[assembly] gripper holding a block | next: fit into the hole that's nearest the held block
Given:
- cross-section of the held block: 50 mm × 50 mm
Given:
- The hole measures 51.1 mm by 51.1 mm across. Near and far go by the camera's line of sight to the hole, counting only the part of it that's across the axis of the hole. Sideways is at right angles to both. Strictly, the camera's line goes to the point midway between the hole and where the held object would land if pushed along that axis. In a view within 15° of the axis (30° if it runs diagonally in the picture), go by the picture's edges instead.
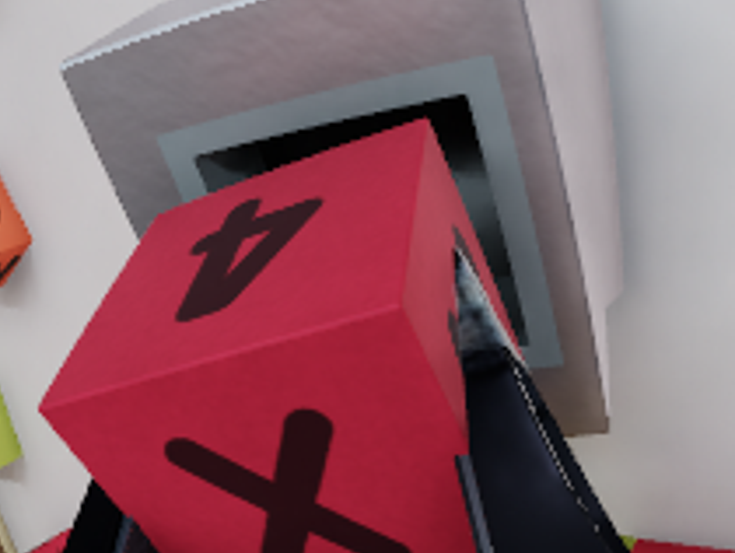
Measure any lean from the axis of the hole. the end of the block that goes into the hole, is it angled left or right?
left
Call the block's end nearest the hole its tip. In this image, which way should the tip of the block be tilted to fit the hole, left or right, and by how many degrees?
Right, 5 degrees
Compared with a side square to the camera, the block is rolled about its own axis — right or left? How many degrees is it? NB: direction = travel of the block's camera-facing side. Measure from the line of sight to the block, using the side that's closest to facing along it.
36° left
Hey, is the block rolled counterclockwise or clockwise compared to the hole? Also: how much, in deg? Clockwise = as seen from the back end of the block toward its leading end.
5° counterclockwise
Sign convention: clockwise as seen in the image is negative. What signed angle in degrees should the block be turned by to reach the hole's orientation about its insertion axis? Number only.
-5
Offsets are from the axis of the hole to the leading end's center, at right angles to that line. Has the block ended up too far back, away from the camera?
Yes
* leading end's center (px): x=344, y=287
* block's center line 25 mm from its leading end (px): x=321, y=380
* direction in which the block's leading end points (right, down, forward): [0.09, -0.61, 0.79]
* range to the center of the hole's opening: 14.7 cm
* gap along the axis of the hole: 0.009 m
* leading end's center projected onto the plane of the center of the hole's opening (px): x=356, y=259
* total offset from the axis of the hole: 0.002 m
